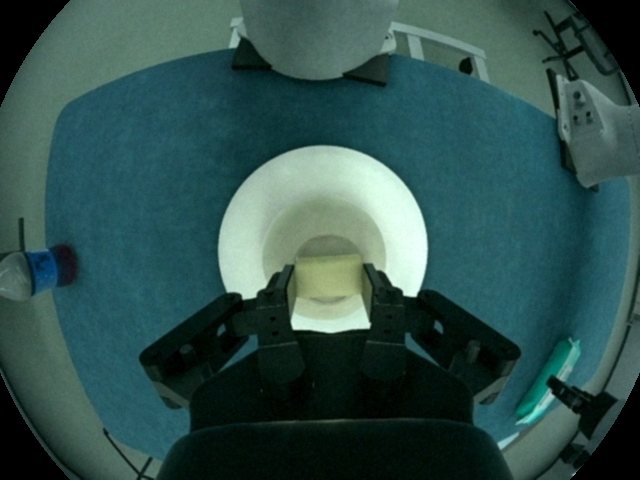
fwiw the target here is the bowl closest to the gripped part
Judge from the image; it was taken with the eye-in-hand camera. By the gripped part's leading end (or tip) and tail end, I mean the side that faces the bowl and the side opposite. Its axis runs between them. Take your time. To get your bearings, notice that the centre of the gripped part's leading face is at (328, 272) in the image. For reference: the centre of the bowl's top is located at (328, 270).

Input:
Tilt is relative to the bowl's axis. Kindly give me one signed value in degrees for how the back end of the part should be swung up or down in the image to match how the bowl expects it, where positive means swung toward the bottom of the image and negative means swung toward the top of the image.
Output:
-6°
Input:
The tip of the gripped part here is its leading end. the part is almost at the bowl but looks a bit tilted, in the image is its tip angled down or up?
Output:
its tip is angled up.
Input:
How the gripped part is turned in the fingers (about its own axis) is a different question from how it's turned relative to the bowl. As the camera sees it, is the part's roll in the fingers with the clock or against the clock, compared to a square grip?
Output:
against the clock
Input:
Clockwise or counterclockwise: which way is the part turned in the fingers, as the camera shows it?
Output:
counterclockwise
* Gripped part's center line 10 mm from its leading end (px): (328, 277)
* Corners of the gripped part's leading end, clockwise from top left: (295, 257), (359, 253), (360, 286), (299, 290)
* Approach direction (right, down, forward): [-0.05, -0.09, 0.99]
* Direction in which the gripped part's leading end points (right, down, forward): [0.02, -0.20, 0.98]
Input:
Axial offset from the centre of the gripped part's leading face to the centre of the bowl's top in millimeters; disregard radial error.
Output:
Unclear when looking along the axis: probably 0 to 14 mm. A side view would help.
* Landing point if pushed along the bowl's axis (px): (328, 270)
